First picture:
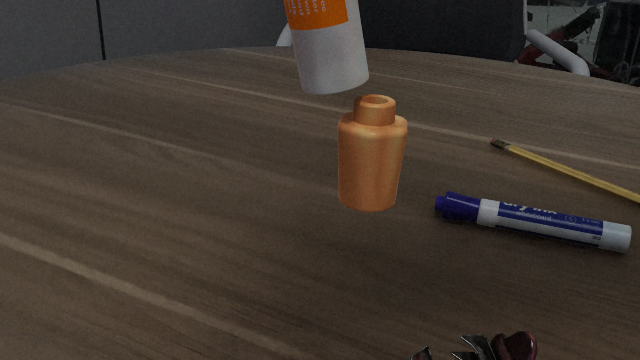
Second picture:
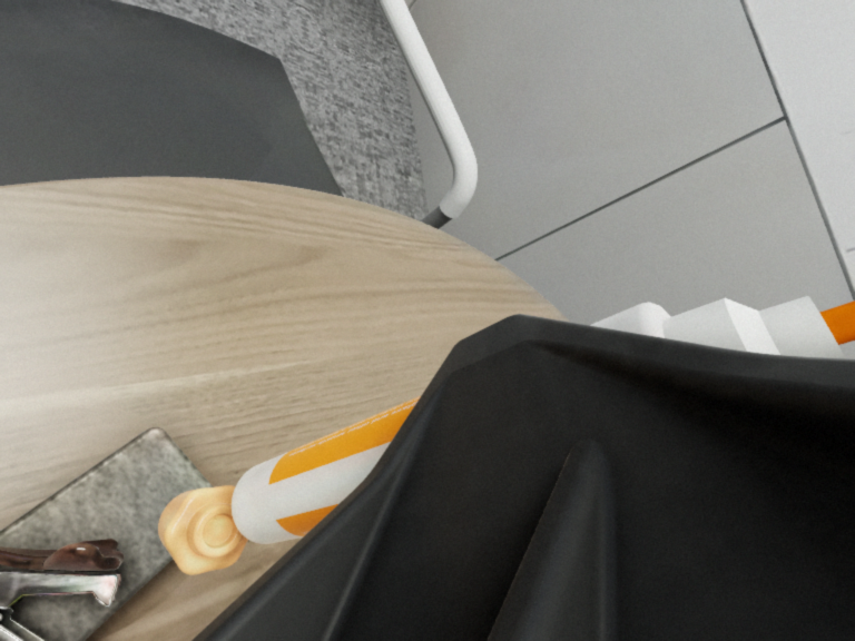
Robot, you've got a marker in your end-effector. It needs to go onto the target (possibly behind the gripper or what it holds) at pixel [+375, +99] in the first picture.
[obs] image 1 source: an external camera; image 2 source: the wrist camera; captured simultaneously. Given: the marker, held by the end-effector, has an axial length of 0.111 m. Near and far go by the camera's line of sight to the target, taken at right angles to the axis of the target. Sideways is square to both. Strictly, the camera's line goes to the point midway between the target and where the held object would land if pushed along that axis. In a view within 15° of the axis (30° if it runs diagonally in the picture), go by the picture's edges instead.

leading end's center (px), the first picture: (335, 82)
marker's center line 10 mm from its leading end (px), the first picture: (328, 45)
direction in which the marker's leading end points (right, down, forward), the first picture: [0.18, 0.88, 0.44]
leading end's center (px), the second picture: (268, 501)
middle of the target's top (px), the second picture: (220, 531)
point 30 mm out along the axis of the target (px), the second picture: (267, 547)
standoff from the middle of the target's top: 3.5 mm
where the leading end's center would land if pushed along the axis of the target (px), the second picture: (263, 501)
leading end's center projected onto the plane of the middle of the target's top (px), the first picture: (334, 95)
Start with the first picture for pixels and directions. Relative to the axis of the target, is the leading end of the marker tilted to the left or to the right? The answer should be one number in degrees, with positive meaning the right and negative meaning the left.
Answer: 12.6
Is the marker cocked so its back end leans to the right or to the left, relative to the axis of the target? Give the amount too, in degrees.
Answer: 12.6 deg left
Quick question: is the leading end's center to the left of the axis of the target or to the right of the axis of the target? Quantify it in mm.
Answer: 10.4 mm left
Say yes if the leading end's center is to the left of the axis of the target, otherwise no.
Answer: yes
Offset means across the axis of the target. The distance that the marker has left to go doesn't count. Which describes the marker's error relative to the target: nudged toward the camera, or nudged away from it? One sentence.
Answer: It's nudged away from the camera.
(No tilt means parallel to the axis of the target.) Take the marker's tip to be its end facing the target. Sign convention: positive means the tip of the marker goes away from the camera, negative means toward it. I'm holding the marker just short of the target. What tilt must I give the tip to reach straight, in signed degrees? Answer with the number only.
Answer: -3.0
